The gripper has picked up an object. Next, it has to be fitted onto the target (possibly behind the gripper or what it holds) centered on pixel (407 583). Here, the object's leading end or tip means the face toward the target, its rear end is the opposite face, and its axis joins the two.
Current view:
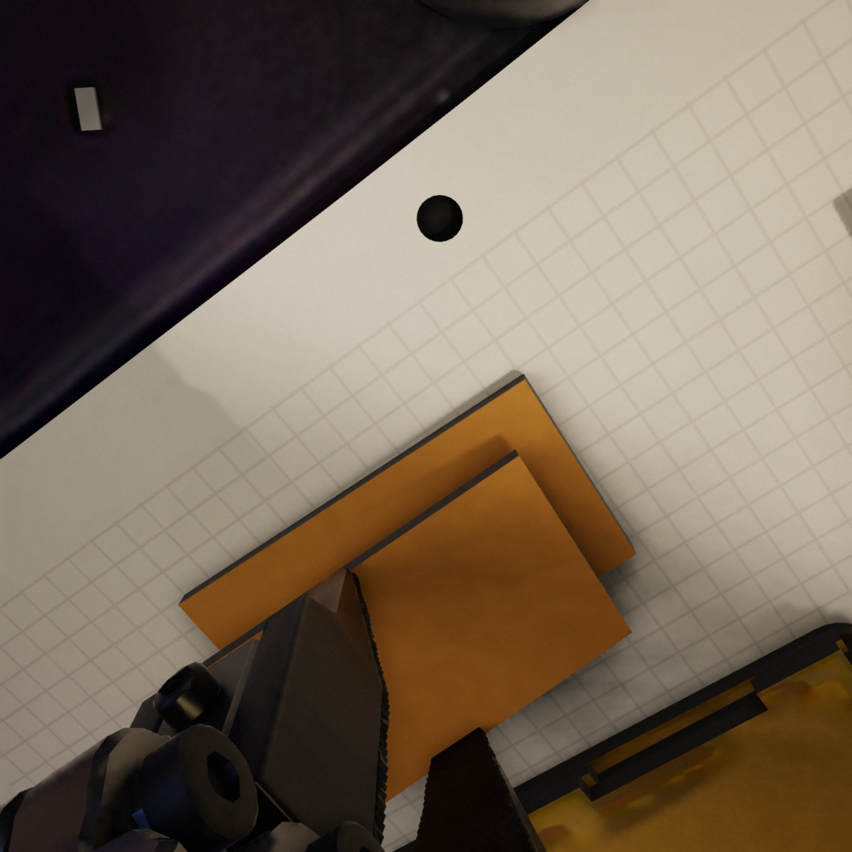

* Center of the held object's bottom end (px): [395, 664]
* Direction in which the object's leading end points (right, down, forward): [-0.06, -0.25, 0.97]
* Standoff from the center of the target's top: 7.5 mm
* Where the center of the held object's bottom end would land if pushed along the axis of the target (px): [399, 635]

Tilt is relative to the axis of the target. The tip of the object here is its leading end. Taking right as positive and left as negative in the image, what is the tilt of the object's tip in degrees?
-6°

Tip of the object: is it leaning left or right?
Left.

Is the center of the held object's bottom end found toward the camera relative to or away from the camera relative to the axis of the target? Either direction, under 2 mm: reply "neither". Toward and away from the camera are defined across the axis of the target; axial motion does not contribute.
Away

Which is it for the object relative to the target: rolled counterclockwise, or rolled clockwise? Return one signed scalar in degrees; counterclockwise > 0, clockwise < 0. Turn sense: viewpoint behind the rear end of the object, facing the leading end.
-1

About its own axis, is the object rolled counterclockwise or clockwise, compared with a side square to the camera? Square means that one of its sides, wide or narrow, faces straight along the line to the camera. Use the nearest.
Counterclockwise

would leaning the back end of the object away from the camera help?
yes

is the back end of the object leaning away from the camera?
no
